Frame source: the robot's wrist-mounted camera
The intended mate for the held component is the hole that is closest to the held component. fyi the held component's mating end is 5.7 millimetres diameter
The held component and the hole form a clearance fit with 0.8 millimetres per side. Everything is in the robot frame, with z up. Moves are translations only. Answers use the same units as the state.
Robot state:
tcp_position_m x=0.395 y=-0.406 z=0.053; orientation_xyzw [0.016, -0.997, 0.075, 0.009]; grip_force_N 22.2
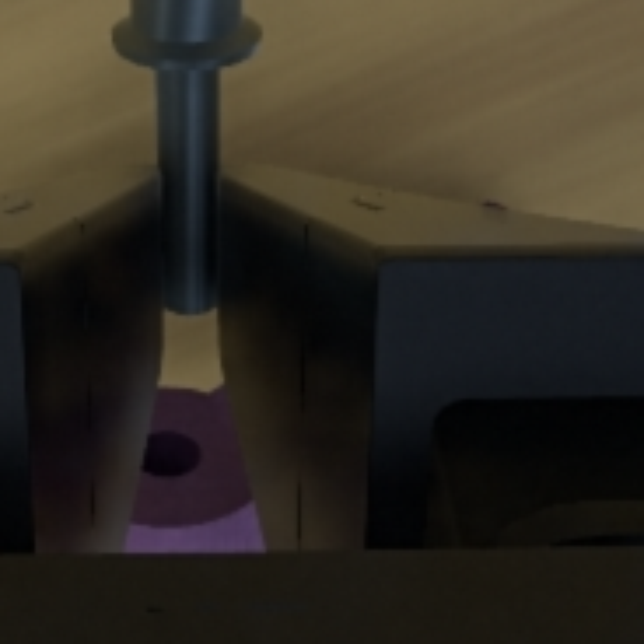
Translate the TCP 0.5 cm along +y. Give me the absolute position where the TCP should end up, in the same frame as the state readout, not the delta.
x=0.395 y=-0.401 z=0.053
